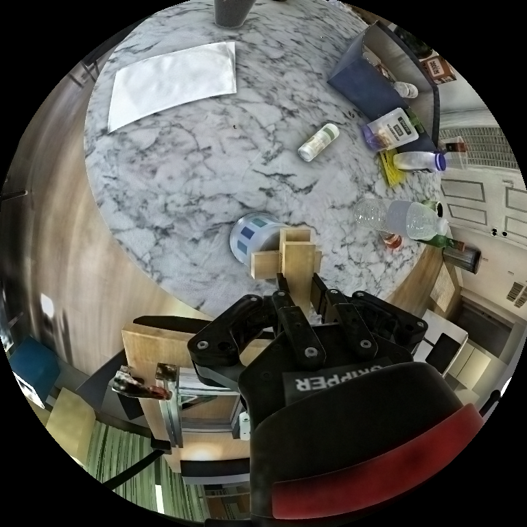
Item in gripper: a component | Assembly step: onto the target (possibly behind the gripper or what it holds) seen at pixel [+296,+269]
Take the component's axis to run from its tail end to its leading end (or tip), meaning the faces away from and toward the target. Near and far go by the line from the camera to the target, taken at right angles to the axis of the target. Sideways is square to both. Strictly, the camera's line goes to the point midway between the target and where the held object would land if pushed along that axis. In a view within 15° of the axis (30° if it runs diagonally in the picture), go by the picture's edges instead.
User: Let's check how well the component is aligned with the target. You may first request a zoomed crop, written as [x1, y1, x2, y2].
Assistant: [230, 220, 380, 370]
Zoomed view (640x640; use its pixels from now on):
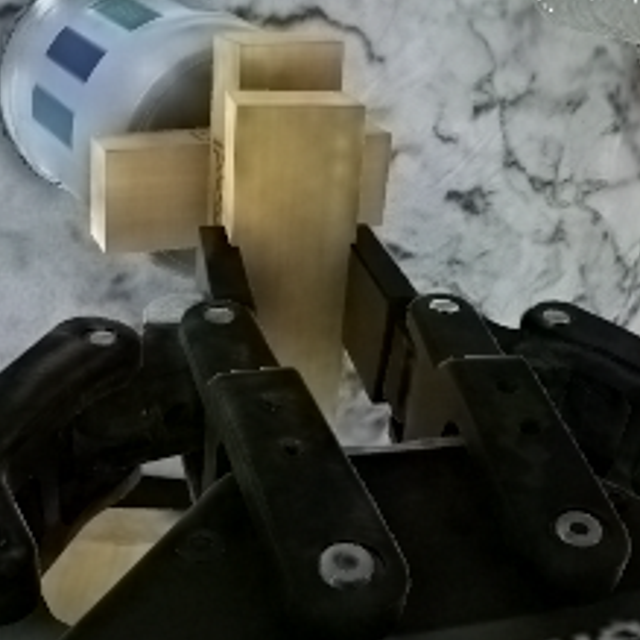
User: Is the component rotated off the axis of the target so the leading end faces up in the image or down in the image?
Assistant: up
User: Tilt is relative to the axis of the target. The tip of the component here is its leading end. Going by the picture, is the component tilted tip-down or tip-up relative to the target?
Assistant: tip-up
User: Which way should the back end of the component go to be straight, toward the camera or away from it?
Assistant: Away from the camera, by 12°.
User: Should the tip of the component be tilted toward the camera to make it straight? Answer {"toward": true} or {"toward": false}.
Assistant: {"toward": true}
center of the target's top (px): (284, 210)
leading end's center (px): (278, 262)
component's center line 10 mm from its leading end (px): (287, 280)
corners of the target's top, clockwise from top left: (237, 40), (346, 39), (319, 350), (222, 367)
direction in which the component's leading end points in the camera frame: [-0.03, -0.29, 0.96]
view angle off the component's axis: 25°
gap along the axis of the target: 6.9 mm
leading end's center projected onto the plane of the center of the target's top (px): (264, 250)
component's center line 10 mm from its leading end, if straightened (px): (298, 280)
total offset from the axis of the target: 10.0 mm
